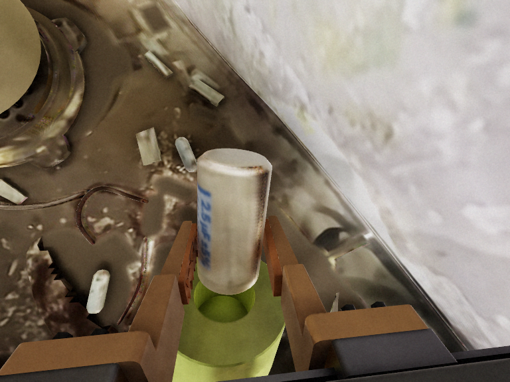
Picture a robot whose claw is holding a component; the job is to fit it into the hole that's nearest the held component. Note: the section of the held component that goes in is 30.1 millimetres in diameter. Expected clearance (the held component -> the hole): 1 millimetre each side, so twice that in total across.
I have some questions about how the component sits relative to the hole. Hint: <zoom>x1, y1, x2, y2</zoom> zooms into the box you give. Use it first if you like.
<zoom>110, 100, 350, 340</zoom>
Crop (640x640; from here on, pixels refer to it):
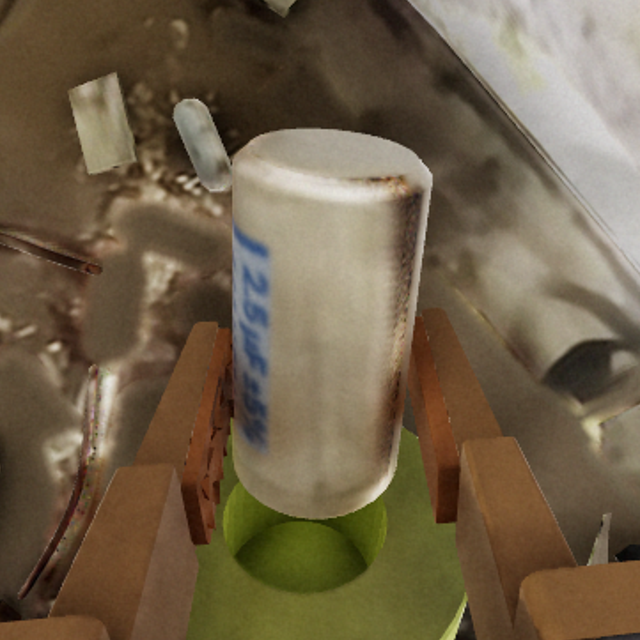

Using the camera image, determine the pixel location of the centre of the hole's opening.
[306, 514]

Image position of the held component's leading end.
[316, 456]

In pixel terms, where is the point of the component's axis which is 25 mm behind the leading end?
[326, 344]

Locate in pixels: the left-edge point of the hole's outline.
[224, 507]

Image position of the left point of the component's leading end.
[234, 450]

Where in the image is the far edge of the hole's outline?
[314, 452]

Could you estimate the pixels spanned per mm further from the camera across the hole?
4.4

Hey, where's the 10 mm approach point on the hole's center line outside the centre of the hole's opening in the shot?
[311, 479]

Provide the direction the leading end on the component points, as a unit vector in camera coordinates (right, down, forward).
[-0.12, 0.90, 0.41]

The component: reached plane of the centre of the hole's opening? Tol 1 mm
No

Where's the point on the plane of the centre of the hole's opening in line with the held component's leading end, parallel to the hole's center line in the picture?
[308, 514]

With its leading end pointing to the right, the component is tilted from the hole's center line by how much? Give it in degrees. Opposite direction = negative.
1

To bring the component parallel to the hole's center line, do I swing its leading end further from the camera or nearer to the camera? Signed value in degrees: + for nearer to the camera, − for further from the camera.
-3

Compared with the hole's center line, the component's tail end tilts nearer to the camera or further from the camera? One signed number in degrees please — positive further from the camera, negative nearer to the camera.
3
